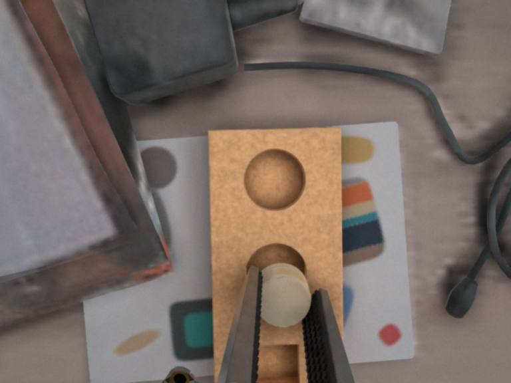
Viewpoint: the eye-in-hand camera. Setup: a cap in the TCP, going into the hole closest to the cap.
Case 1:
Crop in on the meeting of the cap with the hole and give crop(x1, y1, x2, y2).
crop(190, 190, 350, 350)
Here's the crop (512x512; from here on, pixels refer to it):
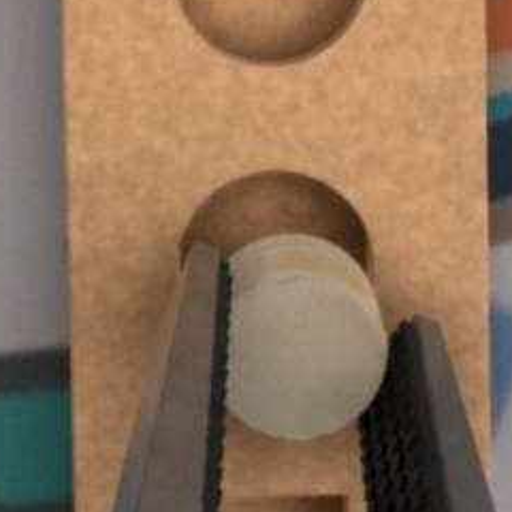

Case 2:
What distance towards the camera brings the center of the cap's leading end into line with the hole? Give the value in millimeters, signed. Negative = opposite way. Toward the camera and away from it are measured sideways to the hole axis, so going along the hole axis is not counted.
7.5

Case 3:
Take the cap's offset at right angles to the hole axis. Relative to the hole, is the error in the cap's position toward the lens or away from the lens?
Away from the lens

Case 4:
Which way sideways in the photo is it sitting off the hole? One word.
right

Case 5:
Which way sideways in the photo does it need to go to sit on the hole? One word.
left

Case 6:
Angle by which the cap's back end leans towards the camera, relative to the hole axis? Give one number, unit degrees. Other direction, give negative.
-8

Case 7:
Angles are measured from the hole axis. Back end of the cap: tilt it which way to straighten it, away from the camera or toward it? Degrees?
Toward the camera, 8°
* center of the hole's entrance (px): (275, 268)
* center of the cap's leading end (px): (289, 314)
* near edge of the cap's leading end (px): (276, 233)
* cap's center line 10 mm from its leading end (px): (294, 340)
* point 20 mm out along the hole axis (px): (280, 301)
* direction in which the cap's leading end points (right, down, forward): [-0.03, -0.17, 0.99]

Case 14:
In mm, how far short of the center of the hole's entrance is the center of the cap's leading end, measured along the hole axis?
Unclear when looking along the axis: roughly 0 to 20 mm. A look from the side would settle it.
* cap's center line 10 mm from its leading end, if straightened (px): (292, 332)
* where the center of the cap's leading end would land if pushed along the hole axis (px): (288, 308)
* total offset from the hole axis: 7.5 mm
